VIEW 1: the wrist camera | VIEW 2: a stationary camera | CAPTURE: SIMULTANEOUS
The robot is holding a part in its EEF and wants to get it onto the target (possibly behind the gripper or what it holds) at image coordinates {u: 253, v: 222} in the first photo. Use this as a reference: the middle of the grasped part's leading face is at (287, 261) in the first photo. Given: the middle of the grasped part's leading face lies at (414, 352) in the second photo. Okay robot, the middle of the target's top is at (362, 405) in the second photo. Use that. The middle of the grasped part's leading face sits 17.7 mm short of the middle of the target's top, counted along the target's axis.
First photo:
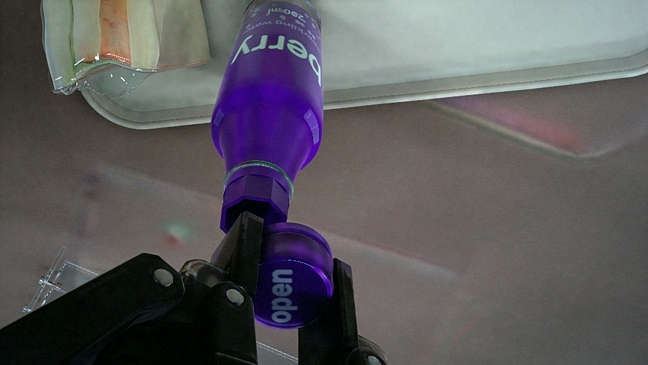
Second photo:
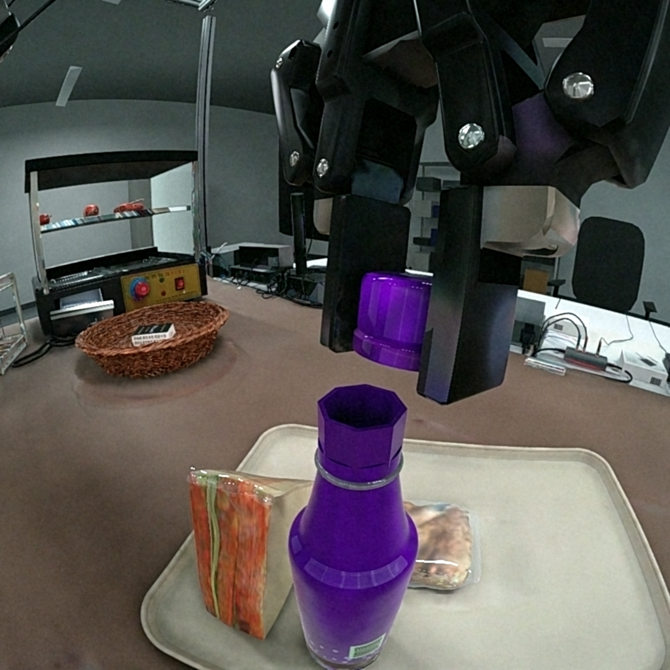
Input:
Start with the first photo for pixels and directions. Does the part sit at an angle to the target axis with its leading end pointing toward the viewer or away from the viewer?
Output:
away

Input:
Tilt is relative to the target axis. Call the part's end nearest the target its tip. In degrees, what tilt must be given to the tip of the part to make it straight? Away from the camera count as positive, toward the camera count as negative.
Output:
-9°

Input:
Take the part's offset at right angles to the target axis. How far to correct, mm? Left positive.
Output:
12.5 mm

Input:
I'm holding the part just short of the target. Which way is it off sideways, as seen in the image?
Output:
Right.
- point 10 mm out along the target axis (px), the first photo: (250, 242)
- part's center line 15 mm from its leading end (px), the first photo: (286, 290)
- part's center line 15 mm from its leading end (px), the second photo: (423, 288)
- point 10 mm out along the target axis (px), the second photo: (363, 372)
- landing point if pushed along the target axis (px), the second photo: (407, 416)
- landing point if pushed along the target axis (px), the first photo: (289, 224)

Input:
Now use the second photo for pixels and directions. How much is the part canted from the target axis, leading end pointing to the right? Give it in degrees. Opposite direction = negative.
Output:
-3

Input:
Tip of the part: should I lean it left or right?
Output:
Right.

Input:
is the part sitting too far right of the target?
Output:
yes

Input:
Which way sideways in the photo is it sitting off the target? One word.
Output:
right
